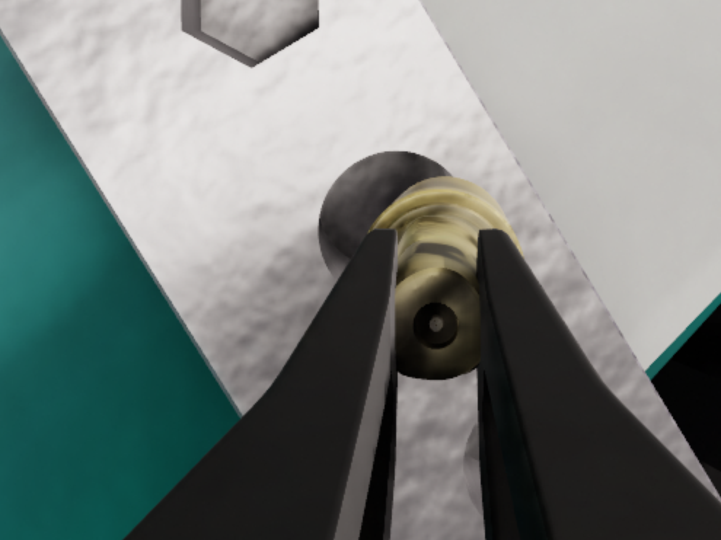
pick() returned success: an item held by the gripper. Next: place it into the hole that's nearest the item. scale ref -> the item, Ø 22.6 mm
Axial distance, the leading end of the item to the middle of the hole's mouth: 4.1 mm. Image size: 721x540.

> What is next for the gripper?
Tilt the item's rear end 10° right, pivoting on its leading end. Shift the item 7.5 mm left and 1.2 mm up in the image. Then slide it straight in.
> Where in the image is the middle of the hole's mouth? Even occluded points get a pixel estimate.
(396, 229)
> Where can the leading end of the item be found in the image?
(446, 241)
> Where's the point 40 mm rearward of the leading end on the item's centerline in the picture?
(433, 324)
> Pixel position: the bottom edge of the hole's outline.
(396, 308)
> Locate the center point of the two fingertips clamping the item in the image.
(437, 269)
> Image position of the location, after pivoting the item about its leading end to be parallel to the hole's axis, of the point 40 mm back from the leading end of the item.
(499, 324)
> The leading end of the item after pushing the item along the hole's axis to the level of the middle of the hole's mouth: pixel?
(443, 235)
